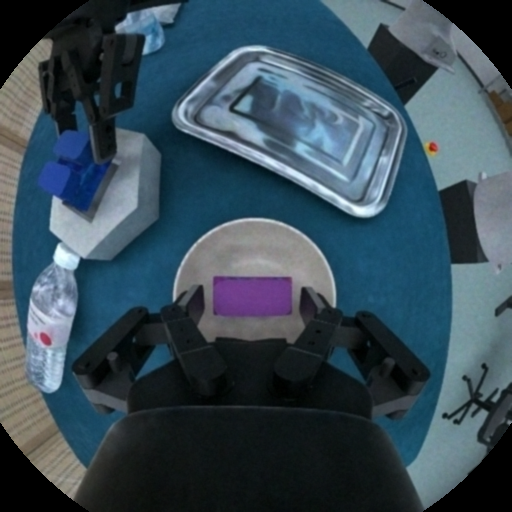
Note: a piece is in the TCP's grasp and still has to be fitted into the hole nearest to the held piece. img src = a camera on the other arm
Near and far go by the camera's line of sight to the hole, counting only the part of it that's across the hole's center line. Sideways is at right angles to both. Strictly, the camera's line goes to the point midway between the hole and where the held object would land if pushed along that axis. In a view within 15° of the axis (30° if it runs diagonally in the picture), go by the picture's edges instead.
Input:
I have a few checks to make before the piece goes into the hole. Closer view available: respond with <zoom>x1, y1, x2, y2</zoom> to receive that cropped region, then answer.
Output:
<zoom>20, 130, 170, 280</zoom>
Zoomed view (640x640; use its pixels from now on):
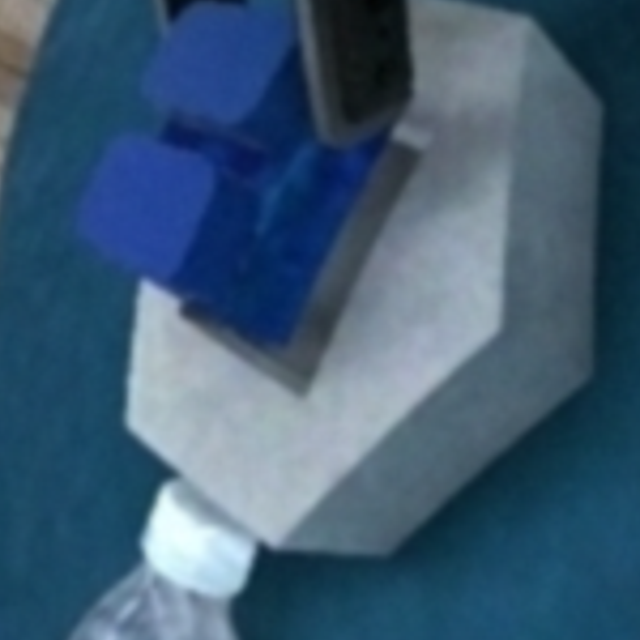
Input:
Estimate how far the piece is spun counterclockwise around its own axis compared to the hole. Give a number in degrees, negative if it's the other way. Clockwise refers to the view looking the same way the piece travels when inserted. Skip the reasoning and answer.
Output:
2
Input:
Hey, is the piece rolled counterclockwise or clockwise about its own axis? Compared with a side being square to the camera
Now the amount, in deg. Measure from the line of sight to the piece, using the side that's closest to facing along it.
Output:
6° counterclockwise
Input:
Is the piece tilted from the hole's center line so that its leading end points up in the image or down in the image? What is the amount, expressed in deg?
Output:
1° down
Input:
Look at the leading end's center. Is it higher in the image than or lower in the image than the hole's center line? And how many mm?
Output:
6.2 mm higher
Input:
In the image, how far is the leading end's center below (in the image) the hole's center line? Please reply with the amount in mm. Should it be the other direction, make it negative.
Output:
-6.2
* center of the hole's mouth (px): [289, 227]
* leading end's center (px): [276, 190]
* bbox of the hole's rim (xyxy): [176, 84, 434, 401]
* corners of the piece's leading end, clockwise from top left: [276, 59], [418, 91], [289, 351], [165, 283]
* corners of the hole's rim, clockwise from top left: [288, 84], [434, 132], [305, 401], [176, 315]
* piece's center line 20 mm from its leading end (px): [221, 157]
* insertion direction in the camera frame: [-0.01, 0.05, 1.00]
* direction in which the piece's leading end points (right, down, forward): [-0.01, 0.07, 1.00]
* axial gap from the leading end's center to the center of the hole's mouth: 8.6 mm
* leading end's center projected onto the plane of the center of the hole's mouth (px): [299, 202]
